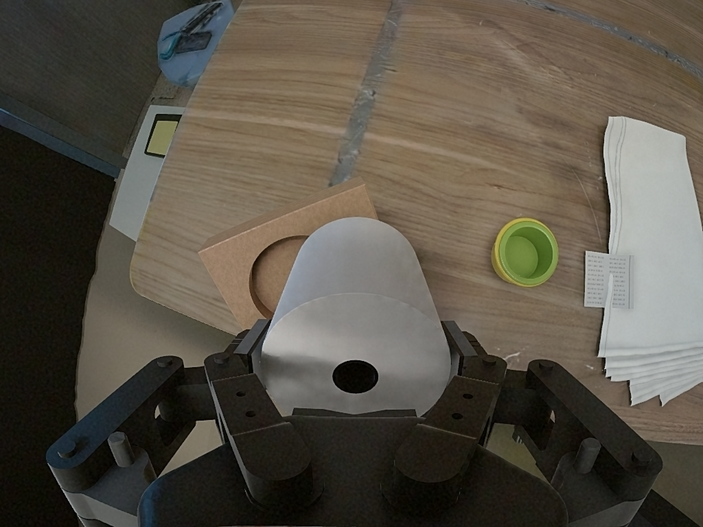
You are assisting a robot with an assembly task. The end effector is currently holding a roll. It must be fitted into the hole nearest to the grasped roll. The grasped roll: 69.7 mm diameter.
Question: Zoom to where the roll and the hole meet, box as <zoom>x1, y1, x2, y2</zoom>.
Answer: <zoom>230, 30, 580, 380</zoom>
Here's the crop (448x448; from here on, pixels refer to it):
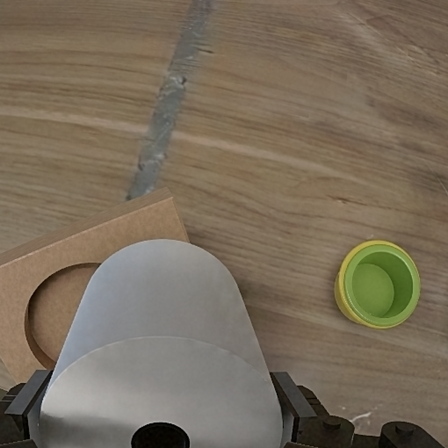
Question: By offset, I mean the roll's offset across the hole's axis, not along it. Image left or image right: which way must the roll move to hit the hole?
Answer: Image left
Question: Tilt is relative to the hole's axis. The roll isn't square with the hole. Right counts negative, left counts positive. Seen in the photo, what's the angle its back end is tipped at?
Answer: 7°
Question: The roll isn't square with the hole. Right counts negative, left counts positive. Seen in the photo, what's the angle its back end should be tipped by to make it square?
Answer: -7°
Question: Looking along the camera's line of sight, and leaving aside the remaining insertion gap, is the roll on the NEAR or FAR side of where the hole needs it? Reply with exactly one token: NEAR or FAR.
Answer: NEAR
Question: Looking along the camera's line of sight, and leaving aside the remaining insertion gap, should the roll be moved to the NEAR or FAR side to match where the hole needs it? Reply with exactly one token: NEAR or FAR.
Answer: FAR
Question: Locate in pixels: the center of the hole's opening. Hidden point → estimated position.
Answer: (93, 328)
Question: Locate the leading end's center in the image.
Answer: (162, 316)
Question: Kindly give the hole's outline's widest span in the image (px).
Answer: 139 px
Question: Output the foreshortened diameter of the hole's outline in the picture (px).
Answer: 123 px
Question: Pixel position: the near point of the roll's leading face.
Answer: (159, 238)
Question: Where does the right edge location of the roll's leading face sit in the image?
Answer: (242, 313)
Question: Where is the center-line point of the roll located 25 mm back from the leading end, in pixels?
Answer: (162, 345)
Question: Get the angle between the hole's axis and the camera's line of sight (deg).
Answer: 28°
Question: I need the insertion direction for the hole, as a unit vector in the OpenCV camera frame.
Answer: [-0.10, -0.41, 0.91]
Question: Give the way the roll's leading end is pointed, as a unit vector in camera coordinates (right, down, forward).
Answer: [0.02, -0.41, 0.91]
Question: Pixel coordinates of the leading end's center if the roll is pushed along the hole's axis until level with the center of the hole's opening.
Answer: (156, 290)
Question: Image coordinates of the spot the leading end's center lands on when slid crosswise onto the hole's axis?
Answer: (91, 357)
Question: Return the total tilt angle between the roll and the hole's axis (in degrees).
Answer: 7°
